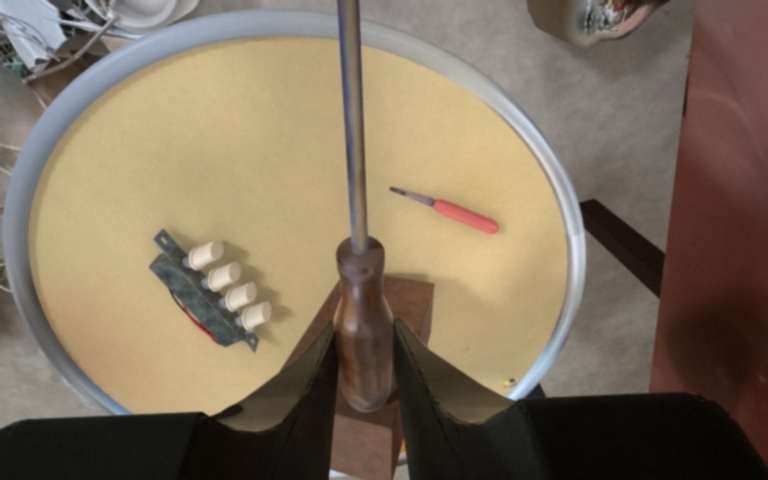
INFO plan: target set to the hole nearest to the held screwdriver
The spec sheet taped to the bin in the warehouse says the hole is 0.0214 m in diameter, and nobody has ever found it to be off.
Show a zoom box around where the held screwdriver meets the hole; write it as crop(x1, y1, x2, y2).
crop(190, 120, 530, 460)
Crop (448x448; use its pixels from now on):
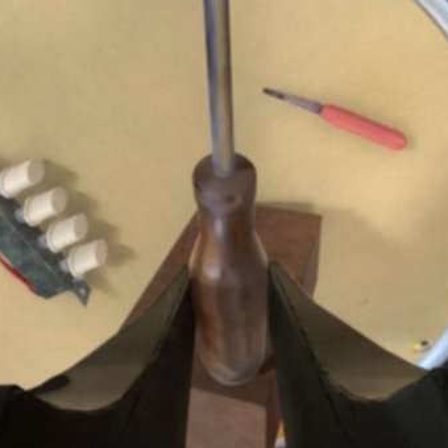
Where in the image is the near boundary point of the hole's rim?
(239, 364)
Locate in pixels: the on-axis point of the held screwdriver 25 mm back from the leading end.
(231, 318)
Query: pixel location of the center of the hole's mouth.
(238, 338)
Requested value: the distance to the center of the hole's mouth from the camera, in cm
19.4 cm
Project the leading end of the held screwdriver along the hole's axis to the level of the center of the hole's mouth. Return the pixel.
(233, 369)
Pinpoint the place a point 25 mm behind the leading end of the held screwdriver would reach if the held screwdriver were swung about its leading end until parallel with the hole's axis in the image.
(231, 304)
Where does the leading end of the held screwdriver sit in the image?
(233, 359)
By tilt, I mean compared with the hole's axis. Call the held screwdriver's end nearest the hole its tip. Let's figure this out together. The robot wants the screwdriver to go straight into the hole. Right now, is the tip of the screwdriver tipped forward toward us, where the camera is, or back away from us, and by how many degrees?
Back away from us, 11 degrees.
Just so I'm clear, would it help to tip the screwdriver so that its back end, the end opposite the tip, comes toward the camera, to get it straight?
No
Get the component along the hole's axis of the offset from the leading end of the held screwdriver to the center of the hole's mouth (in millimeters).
5
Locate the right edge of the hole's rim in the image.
(269, 337)
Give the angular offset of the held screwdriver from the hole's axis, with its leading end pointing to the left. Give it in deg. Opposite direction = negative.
0
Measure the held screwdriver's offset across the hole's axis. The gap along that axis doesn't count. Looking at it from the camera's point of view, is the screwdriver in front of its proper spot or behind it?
front
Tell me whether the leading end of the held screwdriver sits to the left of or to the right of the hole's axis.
left
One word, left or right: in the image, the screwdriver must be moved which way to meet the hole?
right
